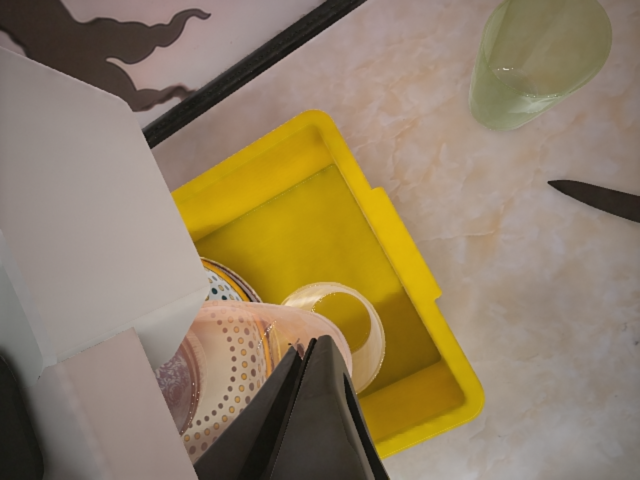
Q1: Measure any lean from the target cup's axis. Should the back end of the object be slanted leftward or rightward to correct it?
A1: It should be slanted rightward.
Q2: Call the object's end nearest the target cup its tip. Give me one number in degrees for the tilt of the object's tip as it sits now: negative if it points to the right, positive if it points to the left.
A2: -7°
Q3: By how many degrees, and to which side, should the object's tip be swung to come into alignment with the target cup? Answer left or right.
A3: 7 degrees, left
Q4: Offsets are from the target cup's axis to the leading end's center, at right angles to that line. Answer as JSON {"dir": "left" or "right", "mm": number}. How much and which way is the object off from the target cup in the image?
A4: {"dir": "left", "mm": 7.4}
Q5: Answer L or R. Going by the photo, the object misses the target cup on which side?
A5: L
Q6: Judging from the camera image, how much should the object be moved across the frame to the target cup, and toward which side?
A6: 7.4 mm toward the right
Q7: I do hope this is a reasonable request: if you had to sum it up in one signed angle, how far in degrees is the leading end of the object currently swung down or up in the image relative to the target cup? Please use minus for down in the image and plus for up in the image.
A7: -2°
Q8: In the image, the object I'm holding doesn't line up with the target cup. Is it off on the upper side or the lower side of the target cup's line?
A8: lower
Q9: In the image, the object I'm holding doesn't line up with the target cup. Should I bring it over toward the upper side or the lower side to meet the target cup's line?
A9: upper
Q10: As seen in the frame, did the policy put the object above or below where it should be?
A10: Below
